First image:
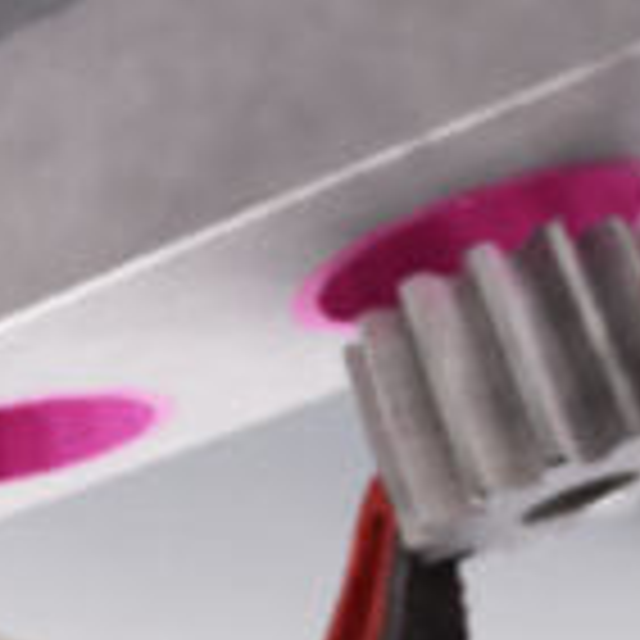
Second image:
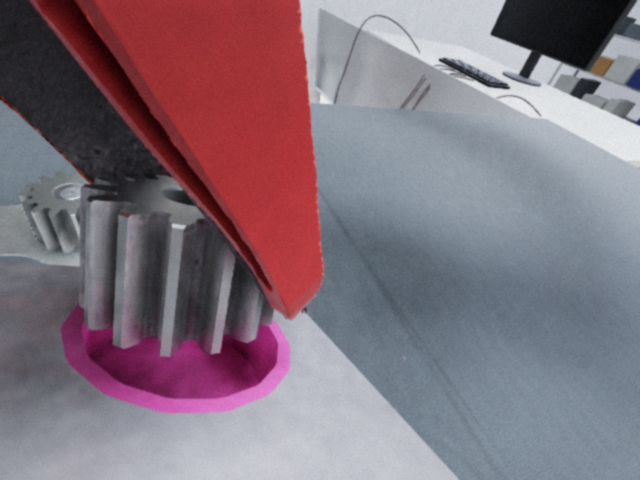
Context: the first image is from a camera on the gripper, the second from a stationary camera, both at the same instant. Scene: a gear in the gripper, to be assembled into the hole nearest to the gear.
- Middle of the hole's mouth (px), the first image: (486, 255)
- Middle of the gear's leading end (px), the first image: (507, 307)
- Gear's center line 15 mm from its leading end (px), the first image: (550, 417)
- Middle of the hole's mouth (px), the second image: (191, 330)
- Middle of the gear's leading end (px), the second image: (187, 300)
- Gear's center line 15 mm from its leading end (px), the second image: (194, 242)
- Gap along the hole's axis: 8.1 mm
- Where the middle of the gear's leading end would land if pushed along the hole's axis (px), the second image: (179, 329)
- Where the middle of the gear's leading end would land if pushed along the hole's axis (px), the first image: (485, 248)
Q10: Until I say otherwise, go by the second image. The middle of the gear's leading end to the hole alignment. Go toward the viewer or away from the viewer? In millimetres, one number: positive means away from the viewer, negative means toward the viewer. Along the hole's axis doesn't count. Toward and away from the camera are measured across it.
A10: 0.5
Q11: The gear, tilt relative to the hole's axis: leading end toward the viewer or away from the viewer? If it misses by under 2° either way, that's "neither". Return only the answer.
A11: neither
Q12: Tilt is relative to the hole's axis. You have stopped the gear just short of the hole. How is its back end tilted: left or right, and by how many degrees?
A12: Left, 8°
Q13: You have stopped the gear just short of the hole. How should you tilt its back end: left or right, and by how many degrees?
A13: Right, 8°
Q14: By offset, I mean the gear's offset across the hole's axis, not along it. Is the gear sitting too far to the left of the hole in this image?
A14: Yes
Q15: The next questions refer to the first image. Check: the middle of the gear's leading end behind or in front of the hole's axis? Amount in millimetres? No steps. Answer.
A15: In front, 3.0 mm
